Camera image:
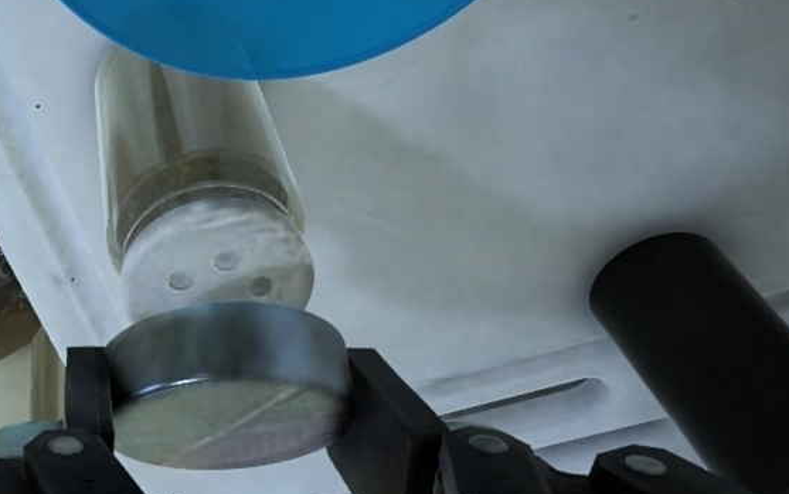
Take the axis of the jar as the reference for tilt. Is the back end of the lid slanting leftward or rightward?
It slants leftward.
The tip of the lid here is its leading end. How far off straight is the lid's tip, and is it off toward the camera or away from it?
20°, toward the camera
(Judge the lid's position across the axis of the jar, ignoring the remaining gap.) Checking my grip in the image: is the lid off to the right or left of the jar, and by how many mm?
Left, 2.2 mm
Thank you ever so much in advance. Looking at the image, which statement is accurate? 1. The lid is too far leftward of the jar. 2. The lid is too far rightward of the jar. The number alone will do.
1
